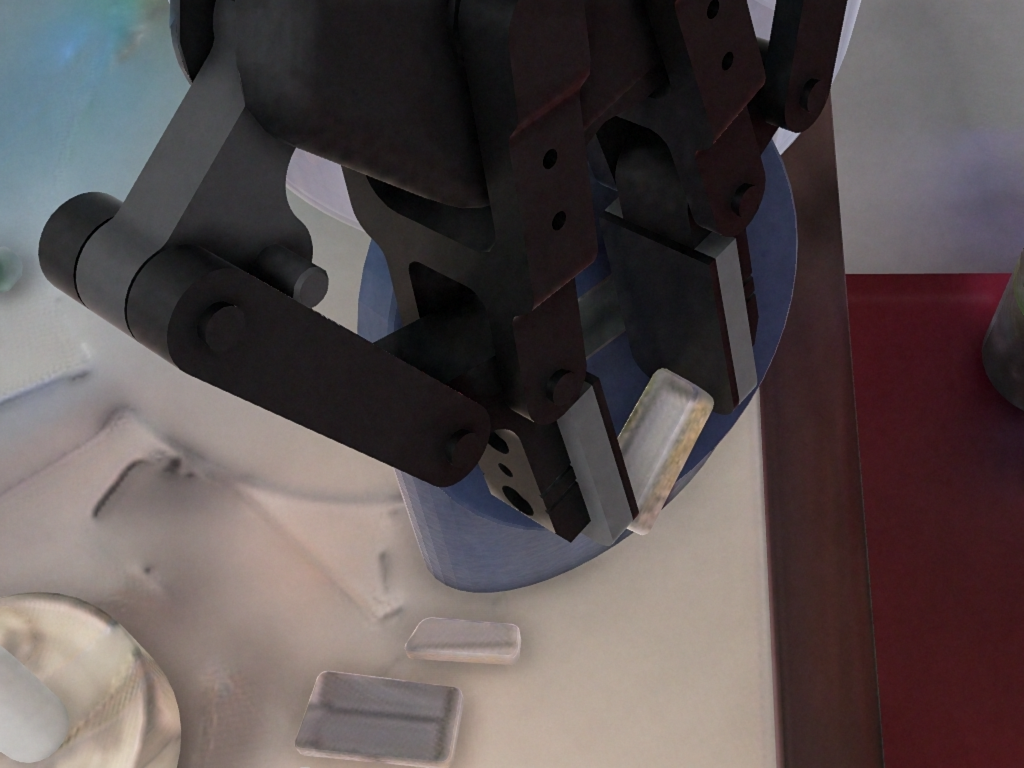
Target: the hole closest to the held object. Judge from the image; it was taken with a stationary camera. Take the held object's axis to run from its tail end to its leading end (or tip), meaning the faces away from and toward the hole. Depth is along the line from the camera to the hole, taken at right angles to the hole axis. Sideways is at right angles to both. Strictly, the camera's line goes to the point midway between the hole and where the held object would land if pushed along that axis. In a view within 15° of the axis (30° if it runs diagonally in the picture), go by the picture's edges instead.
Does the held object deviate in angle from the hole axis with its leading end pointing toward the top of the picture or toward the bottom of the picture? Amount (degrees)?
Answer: 6° down
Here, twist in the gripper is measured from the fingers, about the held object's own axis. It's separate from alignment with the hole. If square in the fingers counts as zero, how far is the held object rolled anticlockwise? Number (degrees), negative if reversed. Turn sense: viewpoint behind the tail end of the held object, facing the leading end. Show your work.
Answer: Across its leading end, its midline runs from (593, 501) to (659, 372)
Square in the fingers, that would run from (578, 485) to (672, 389)
So it's rolled about 27° anticlockwise
=> 27
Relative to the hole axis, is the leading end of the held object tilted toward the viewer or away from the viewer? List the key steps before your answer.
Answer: If it were straight, the held object would be seen about 43° from end-on
It's seen about 53° from end-on
Its tail end leans 53 - 43 = 10° away from the viewer, so its leading end points toward the viewer
=> toward
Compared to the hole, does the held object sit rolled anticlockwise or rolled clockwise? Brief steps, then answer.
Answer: Across its leading end, its midline runs from (593, 501) to (659, 372)
Matched to the hole, that would run from (578, 484) to (672, 390)
So it's rolled about 28° anticlockwise
=> anticlockwise
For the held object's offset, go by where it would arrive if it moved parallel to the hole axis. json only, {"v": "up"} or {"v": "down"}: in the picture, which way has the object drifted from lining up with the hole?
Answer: {"v": "down"}
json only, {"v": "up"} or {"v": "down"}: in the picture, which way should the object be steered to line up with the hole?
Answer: {"v": "up"}
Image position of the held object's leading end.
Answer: (626, 436)
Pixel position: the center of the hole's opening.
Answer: (609, 309)
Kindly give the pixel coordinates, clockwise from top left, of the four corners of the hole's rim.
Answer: (531, 336), (665, 236), (684, 283), (553, 382)
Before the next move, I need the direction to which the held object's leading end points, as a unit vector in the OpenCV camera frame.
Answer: [-0.67, -0.32, 0.67]
